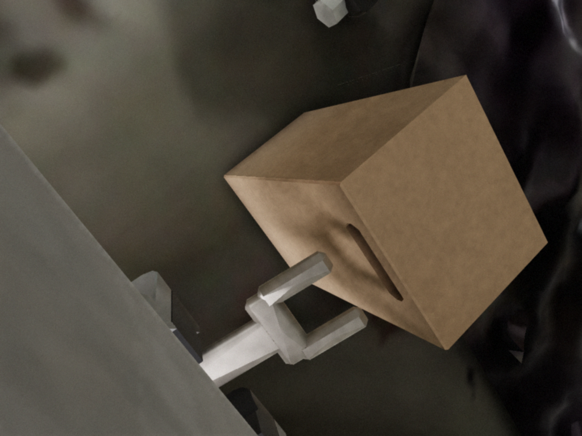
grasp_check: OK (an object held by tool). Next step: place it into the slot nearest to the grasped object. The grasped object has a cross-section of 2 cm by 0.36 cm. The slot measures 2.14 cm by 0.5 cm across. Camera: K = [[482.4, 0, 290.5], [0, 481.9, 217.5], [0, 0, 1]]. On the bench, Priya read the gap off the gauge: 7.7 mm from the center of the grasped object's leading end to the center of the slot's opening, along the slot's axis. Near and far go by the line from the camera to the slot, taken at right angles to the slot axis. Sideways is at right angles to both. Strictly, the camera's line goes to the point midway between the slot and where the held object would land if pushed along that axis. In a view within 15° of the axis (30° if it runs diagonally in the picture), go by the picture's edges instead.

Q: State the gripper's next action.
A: Tilt the object's tail end 12 deg down in the image and 17 deg closer to the camera, pivoting on its leading end. Then push it straight in.

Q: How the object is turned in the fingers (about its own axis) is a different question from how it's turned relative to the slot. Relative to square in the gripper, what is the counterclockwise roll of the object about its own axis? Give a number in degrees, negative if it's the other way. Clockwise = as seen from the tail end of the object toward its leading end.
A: 0
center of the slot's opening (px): [375, 263]
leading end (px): [347, 286]
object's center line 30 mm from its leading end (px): [222, 361]
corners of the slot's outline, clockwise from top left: [342, 222], [355, 224], [406, 303], [392, 297]
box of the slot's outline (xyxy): [342, 222, 406, 303]
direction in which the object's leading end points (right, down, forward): [0.85, -0.52, -0.06]
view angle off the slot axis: 71 deg
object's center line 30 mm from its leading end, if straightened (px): [233, 393]
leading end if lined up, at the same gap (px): [348, 288]
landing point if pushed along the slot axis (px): [373, 262]
